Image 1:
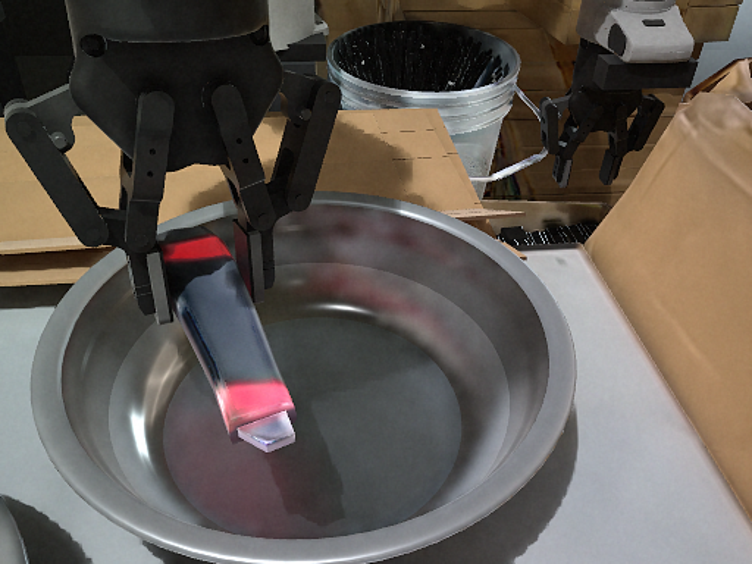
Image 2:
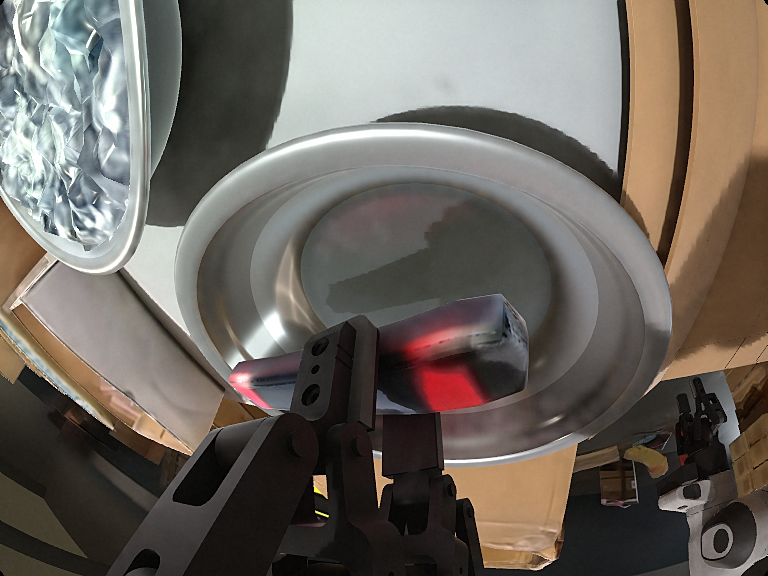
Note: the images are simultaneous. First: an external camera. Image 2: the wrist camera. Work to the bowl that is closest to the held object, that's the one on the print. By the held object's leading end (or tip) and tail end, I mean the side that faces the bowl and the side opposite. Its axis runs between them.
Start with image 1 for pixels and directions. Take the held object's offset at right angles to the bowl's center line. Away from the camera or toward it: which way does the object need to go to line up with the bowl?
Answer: away
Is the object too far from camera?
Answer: No
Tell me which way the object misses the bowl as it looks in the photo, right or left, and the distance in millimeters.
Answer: Left, 42.1 millimeters
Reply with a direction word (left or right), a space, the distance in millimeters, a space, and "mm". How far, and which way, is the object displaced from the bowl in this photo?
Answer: left 42.1 mm
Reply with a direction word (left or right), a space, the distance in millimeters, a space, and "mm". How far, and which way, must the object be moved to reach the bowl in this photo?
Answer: right 42.1 mm
